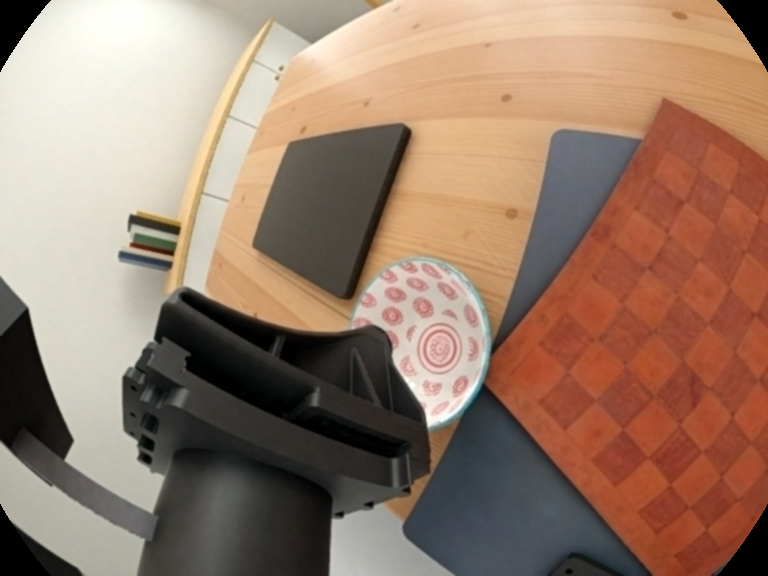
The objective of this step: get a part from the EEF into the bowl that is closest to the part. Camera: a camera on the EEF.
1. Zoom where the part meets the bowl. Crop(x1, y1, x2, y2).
crop(270, 230, 540, 500)
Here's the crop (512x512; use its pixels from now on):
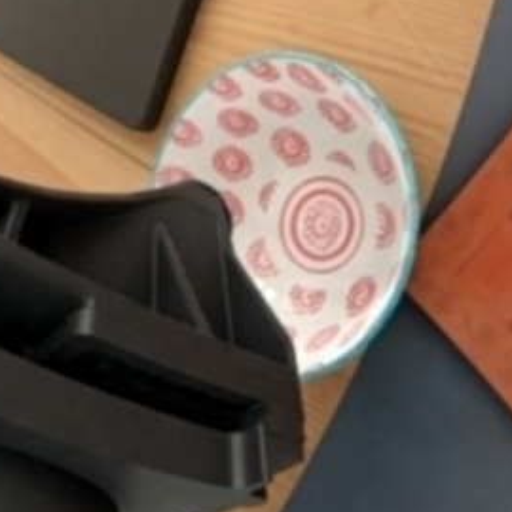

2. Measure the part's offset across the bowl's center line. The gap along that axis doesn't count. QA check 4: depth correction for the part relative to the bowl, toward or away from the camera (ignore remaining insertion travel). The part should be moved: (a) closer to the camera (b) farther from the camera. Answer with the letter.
a

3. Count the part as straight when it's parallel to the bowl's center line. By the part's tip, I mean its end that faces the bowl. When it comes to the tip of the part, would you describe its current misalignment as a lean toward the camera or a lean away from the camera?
Away

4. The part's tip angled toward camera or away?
away

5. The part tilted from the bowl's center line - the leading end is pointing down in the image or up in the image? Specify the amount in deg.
15 degrees up

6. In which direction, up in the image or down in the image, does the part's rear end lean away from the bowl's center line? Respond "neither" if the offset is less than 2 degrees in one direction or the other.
Down
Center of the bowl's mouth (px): (258, 217)
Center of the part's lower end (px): (195, 220)
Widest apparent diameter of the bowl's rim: 316 px
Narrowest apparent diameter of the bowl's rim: 256 px
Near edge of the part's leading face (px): (234, 219)
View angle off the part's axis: 35 degrees
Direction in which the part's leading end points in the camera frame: [0.48, -0.09, 0.87]
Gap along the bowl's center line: 23.9 mm
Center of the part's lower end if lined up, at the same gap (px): (213, 216)
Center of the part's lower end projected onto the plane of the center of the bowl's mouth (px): (241, 221)
